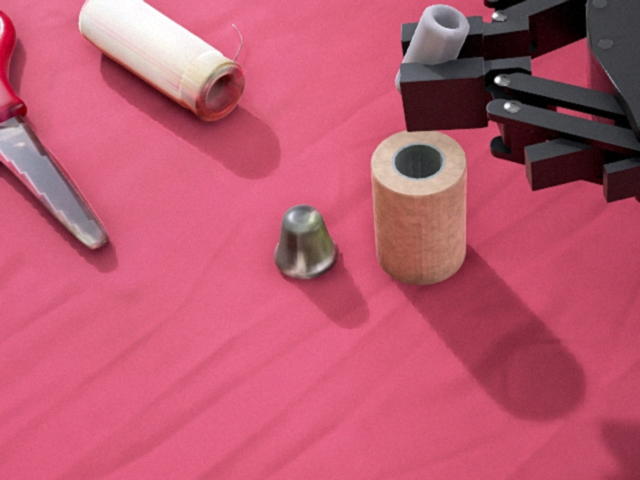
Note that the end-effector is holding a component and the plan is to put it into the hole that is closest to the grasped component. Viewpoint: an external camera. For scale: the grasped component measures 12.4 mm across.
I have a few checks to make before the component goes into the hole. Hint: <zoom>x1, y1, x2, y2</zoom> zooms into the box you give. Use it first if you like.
<zoom>290, 0, 530, 240</zoom>
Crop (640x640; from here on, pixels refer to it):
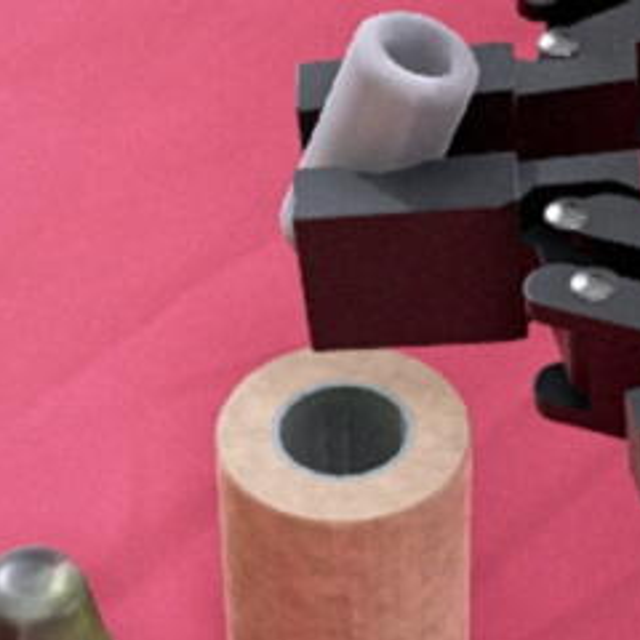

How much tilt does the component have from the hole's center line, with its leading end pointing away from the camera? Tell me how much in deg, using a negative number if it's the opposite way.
0

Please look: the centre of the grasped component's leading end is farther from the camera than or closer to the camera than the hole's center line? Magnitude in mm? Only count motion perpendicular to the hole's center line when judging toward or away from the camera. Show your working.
Leading end at [336, 238], hole at [342, 430]
Gap along the axis ≈ 24.4 mm
Pushed straight in, it lands at [341, 413]
Its miss has a component of 17.2 px farther from the camera
Scale that way ≈ 6.74 px/mm
Offset = 17.2 / 6.74 = 2.6 mm
=> Farther, 2.6 mm
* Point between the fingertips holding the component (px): [301, 207]
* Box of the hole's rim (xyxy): [278, 386, 407, 475]
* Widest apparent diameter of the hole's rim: 129 px
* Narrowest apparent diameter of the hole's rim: 89 px
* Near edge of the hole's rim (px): [344, 476]
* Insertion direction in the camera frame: [0.07, 0.67, 0.74]
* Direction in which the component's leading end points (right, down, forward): [-0.26, 0.63, 0.73]
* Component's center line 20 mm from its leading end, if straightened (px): [332, 81]
